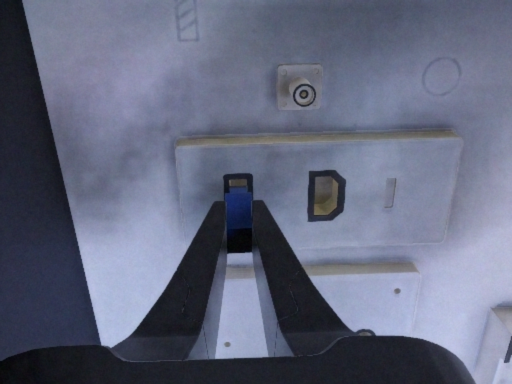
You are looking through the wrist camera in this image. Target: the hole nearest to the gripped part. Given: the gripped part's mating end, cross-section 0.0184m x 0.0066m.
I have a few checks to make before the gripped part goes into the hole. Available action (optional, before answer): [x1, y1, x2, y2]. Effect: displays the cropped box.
[200, 140, 330, 270]
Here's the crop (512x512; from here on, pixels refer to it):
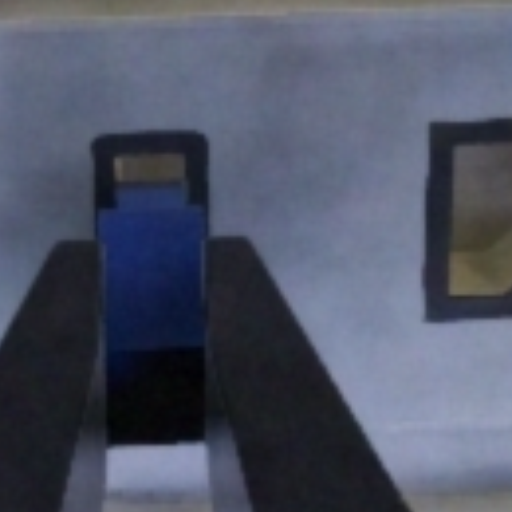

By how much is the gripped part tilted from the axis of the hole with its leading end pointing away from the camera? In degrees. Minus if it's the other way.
-0.2

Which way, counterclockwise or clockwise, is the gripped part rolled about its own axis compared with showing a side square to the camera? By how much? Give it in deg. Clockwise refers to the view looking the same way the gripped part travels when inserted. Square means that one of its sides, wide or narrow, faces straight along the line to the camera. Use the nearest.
1.8° counterclockwise

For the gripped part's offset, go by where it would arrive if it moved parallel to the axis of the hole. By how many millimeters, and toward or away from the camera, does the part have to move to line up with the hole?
2.8 mm away from the camera.

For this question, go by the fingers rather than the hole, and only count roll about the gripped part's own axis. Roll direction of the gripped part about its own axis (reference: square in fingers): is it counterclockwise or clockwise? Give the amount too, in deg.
1.7° counterclockwise

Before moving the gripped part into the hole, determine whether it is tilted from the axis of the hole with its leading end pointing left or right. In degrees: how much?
0.7° left
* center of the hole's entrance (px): (153, 237)
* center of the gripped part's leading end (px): (155, 263)
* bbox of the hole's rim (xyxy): [114, 153, 191, 318]
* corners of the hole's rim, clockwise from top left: (114, 155), (185, 153), (191, 316), (122, 318)
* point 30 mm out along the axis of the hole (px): (152, 380)
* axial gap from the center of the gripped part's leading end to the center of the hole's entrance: 11.9 mm
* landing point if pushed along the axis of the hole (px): (155, 213)
